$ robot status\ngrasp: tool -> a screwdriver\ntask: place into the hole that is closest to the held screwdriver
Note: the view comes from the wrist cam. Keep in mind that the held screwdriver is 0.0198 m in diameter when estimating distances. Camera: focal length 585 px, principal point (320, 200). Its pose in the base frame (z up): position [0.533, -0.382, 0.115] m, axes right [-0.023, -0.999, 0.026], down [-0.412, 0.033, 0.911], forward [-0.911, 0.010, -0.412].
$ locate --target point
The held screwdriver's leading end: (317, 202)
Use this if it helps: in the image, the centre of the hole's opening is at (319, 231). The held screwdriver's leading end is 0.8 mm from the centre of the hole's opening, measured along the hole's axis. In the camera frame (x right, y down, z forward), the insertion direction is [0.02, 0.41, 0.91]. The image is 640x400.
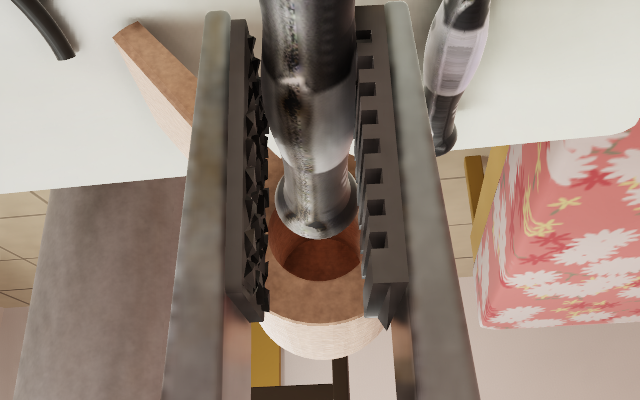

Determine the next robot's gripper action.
Swing the screwdriver's tail end 3° further from the camera, pivoting on its leading end. Move the screwdriver 7 mm nearer to the camera. Then push it straight in.
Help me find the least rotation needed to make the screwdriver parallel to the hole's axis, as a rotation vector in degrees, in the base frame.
[0, 3, 0]
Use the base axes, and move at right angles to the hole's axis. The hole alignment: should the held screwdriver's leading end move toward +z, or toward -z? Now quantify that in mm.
+z, 7 mm
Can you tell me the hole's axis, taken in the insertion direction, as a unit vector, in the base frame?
[-1.00, 0.00, 0.00]
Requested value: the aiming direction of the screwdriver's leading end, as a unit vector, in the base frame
[-1.00, 0.00, -0.05]
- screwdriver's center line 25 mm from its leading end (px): (315, 156)
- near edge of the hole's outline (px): (322, 281)
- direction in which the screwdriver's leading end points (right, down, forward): [0.02, 0.36, 0.93]
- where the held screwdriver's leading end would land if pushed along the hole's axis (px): (317, 203)
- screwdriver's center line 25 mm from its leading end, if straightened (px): (314, 150)
